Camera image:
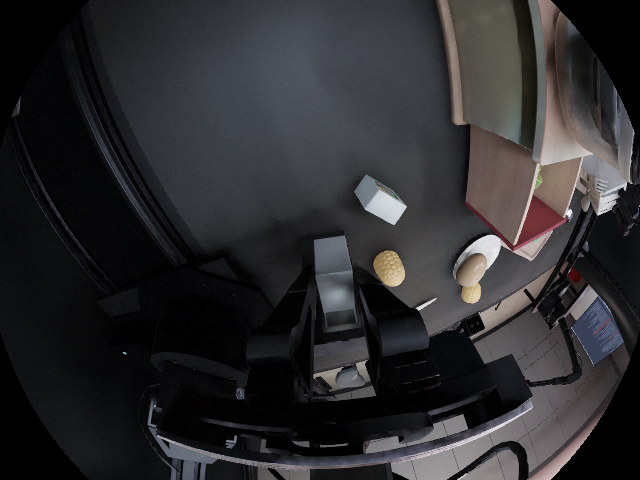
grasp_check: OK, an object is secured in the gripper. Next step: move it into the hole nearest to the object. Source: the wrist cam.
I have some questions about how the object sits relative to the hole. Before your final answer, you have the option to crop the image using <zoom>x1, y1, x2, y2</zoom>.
<zoom>280, 220, 410, 350</zoom>
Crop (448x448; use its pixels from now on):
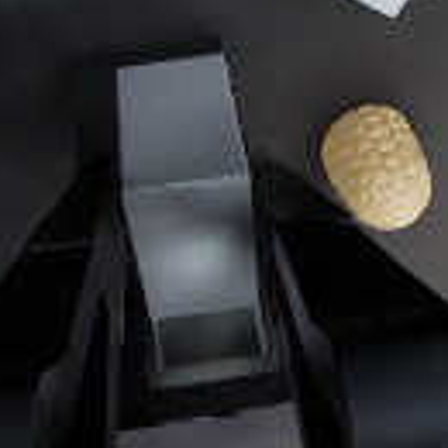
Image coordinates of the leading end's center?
(196, 248)
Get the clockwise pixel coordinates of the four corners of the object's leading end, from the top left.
(141, 194), (234, 181), (258, 308), (151, 323)
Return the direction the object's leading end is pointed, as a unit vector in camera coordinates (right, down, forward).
[0.14, 0.79, 0.59]
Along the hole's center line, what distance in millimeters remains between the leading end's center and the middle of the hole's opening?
13.7 mm
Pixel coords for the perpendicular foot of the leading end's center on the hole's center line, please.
(197, 253)
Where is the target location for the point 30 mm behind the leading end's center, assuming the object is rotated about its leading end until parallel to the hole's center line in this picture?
(182, 144)
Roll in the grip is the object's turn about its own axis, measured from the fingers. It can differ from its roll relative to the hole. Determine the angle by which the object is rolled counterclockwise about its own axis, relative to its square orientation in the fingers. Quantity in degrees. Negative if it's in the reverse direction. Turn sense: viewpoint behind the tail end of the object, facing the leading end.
0.9
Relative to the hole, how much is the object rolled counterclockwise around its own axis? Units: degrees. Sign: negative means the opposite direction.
-1.3
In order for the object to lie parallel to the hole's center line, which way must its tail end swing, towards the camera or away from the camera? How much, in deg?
Towards, 1.6°
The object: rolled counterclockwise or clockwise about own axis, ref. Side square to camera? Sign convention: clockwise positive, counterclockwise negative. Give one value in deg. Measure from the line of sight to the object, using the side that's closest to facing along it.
0.6
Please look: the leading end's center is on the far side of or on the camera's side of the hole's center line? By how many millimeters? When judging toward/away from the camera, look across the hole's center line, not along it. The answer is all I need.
Far side, 1.5 mm
